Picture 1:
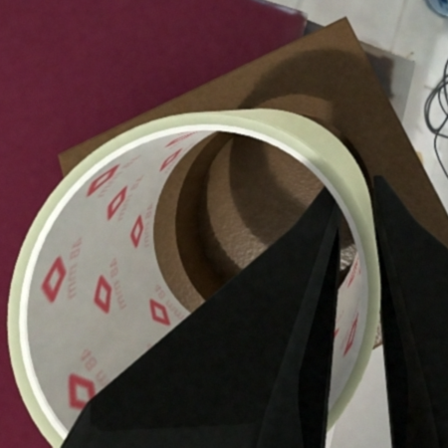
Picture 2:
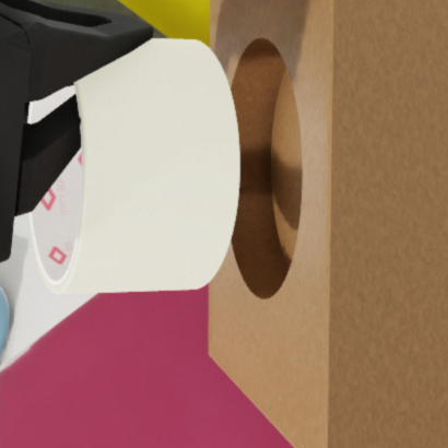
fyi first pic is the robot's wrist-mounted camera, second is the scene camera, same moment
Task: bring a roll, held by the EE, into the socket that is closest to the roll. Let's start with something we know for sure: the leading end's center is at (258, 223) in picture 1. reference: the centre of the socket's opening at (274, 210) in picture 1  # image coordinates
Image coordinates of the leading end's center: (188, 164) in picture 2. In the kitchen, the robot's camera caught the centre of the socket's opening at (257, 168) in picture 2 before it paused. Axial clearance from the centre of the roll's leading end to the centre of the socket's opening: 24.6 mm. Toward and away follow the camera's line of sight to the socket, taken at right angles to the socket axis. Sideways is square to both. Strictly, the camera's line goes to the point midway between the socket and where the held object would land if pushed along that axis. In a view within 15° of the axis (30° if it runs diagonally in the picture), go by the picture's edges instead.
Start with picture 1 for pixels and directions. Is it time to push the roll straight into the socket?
No. Swing the roll's back end 9° up in the image, pivoting on its leading end. Shift the roll 1.6 mm farther from the camera. Then push it straight in.
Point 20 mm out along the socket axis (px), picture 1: (257, 220)
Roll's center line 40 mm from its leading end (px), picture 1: (212, 279)
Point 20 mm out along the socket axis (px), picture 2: (200, 169)
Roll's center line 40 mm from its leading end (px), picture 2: (75, 164)
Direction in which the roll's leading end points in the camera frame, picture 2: [0.98, 0.00, 0.22]
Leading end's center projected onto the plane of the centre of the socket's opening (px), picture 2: (258, 163)
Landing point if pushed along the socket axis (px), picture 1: (279, 211)
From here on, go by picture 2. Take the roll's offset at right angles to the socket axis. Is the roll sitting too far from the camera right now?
No
